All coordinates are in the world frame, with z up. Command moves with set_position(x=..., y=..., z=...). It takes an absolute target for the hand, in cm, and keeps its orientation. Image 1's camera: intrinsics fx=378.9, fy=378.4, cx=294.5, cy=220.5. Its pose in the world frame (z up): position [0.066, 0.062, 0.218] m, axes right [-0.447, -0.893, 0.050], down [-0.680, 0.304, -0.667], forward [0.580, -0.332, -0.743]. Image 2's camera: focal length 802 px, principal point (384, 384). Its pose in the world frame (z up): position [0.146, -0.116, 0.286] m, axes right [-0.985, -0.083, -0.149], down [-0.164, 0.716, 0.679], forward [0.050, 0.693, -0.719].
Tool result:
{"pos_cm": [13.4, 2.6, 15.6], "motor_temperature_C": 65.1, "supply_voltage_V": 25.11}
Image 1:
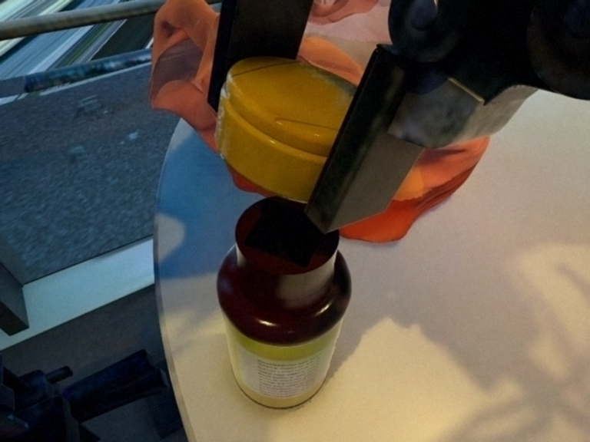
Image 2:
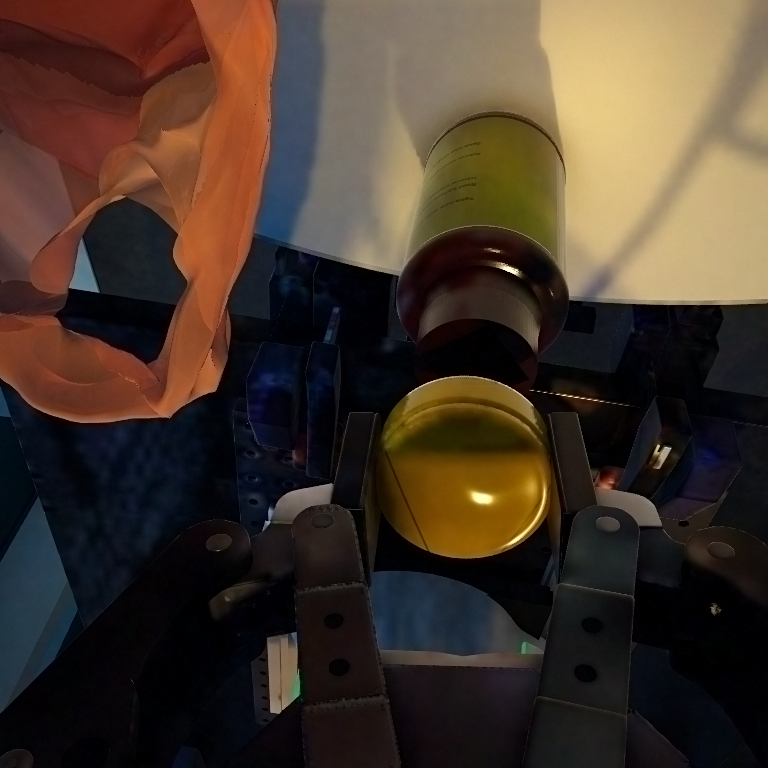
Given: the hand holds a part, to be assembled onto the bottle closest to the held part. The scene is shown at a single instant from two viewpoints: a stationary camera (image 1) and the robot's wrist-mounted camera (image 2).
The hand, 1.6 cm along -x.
set_position(x=11.8, y=2.6, z=15.6)
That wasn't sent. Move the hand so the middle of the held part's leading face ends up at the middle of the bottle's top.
set_position(x=13.4, y=2.7, z=12.5)
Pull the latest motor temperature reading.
65.1 C
